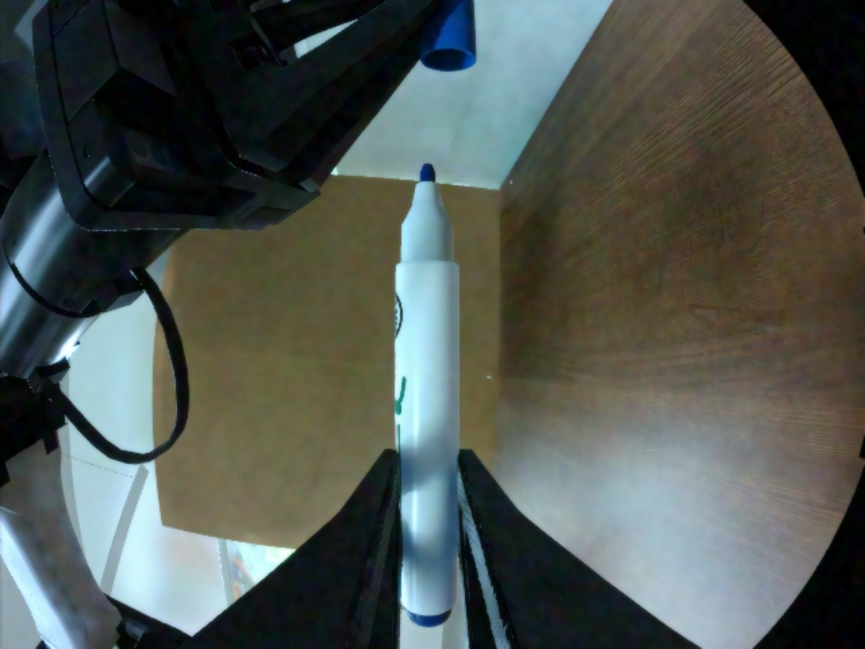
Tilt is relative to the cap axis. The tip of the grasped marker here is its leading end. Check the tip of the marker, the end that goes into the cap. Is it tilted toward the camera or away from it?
Away from it

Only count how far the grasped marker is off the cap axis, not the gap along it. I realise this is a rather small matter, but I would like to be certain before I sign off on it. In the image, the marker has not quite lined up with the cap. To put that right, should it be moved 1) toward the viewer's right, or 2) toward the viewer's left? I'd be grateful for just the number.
1
